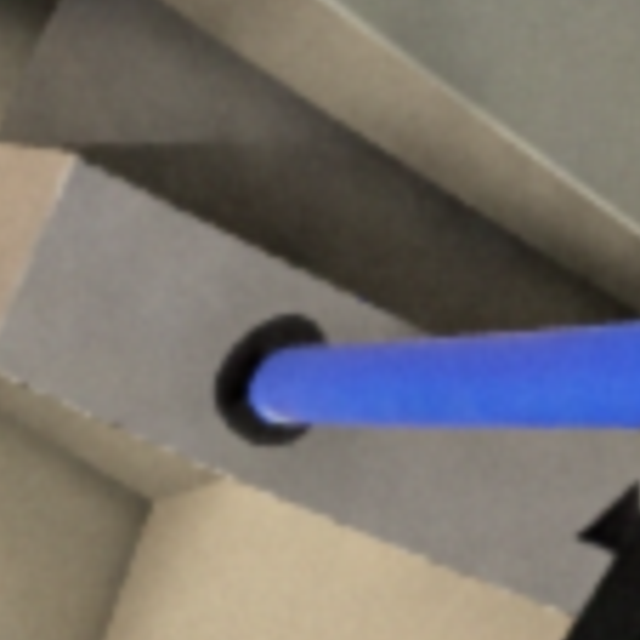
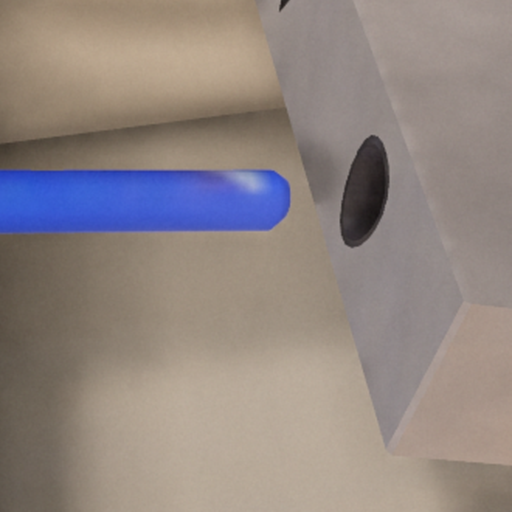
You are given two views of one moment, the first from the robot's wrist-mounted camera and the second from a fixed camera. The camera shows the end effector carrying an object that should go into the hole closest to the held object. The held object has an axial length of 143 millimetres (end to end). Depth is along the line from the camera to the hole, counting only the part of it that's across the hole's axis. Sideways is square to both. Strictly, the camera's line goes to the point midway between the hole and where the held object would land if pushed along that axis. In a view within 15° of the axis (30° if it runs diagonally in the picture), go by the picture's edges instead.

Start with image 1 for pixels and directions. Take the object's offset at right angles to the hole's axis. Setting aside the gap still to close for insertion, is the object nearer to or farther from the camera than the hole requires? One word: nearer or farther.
nearer
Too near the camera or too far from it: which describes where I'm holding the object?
Too near the camera.
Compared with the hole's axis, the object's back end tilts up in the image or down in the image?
Up
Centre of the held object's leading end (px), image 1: (274, 385)
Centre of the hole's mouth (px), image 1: (275, 377)
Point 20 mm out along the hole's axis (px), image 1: (353, 404)
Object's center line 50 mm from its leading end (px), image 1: (522, 379)
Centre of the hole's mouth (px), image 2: (363, 196)
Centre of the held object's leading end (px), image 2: (288, 201)
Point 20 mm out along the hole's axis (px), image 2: (196, 174)
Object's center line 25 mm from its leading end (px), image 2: (62, 202)
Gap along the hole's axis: 10.3 mm
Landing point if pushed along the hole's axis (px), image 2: (374, 212)
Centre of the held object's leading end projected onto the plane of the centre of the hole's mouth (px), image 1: (237, 372)
